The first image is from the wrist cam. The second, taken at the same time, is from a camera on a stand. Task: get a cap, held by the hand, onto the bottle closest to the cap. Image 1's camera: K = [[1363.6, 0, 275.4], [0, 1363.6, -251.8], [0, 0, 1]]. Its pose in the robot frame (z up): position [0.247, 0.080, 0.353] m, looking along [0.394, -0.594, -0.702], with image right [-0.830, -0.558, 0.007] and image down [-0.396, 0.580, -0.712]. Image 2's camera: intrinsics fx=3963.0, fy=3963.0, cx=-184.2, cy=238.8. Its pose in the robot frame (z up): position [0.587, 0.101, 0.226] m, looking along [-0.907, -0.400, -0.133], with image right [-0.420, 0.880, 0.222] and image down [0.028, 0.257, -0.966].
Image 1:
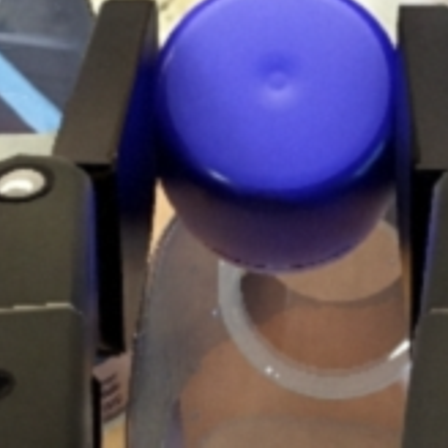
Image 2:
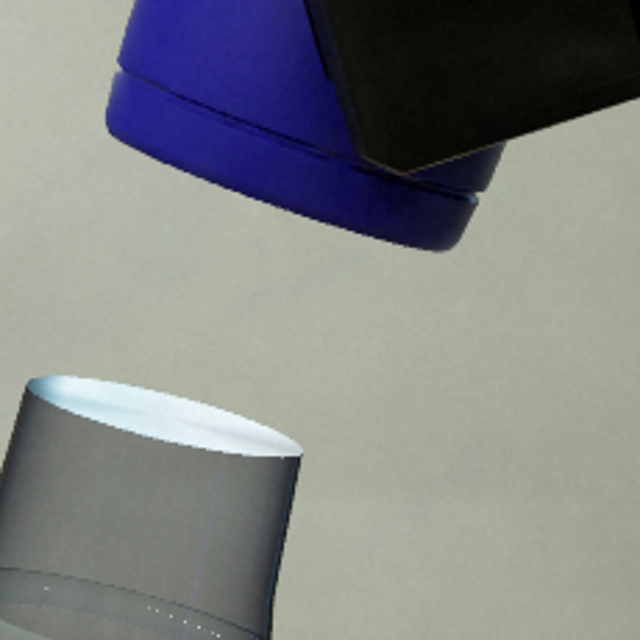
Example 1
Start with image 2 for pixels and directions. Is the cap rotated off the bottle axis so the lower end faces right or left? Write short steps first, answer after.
Lower end at (277, 190)
10 mm back along its center line: (320, 68)
If it were straight, that would be at (307, 65)
The difference has a component of 13.5 px right
At about 12.99 px/mm, that's 13.5 / 12.99 = 1.0 mm
Its tail end leans asin(1.0 / 10) = 6° that way, so its lower end points left
So: left
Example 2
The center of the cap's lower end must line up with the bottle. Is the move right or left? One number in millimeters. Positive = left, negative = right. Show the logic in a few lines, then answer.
Lower end at (277, 190), bottle at (164, 415)
Gap along the axis ≈ 20.4 mm
Pushed straight on, it lands at (215, 441)
Its miss has a component of 55.7 px right
Scale that way ≈ 12.66 px/mm
Offset = 55.7 / 12.66 = 4.4 mm
So: 4.4
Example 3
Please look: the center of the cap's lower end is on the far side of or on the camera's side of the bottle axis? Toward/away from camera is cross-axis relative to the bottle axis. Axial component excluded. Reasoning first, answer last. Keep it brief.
Image 2: lower end at (277, 190), bottle at (164, 415)
Image 1: lower end at (280, 159), bottle at (336, 219)
Let g be the gap along the axis, d the offset away from image 2's camera, and s the offset to the right in image 2
s ≈ 4.4 mm
In image 2 it looks 19.1 mm out along the axis: 0.99 g + 0.16 d = 19.1
In image 1 it looks -7.5 mm across the axis (right is positive): 0.99 d - 0.17 s = -7.5
Solving: g = 20.4 mm, d = -6.8 mm
So: camera's side
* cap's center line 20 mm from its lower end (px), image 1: (277, 87)
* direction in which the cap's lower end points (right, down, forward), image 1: [0.02, 0.64, 0.77]
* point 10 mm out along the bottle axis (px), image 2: (193, 295)
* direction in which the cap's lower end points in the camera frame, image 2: [-0.32, 0.94, 0.14]
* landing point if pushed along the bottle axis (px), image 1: (279, 235)
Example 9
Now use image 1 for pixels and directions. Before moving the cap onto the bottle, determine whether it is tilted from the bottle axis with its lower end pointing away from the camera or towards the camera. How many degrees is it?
away, 6 deg
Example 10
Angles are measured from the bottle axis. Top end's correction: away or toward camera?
away
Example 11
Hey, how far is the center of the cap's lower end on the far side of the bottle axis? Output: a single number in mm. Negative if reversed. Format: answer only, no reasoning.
-2.8
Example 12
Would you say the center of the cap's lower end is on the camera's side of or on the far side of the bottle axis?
camera's side
